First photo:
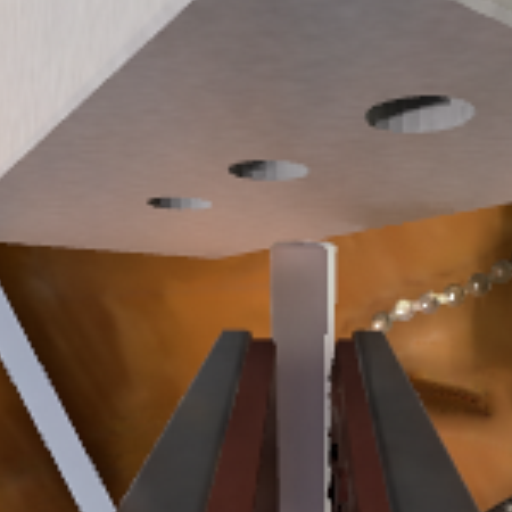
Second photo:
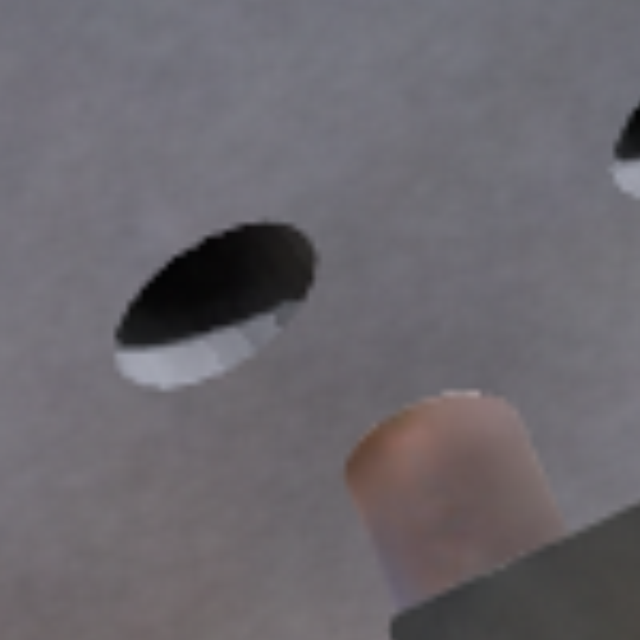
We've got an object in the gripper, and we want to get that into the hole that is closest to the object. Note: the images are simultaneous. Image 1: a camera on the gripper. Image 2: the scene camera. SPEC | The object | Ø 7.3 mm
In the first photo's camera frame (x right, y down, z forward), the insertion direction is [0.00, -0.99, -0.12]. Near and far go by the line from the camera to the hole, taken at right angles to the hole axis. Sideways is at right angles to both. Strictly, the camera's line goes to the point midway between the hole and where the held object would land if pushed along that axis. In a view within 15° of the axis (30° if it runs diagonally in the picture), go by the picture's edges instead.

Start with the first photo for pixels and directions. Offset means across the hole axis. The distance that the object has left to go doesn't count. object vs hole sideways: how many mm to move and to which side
3.8 mm, left

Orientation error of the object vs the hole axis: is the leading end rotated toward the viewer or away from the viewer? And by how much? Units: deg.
toward, 12 degrees

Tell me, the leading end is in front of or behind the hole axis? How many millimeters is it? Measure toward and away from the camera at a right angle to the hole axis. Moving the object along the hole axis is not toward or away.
in front, 3.2 mm
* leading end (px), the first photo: (302, 242)
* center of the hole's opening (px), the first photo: (268, 171)
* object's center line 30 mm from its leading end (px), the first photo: (302, 489)
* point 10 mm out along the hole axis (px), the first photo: (269, 261)
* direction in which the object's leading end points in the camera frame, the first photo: [0.00, -0.95, -0.32]
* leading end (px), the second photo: (426, 437)
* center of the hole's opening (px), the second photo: (216, 306)
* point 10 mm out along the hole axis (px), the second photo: (343, 493)
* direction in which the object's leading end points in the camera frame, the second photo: [-0.27, -0.75, 0.60]
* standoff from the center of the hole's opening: 8.3 mm
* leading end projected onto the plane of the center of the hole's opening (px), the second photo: (319, 286)
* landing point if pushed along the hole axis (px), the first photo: (302, 163)
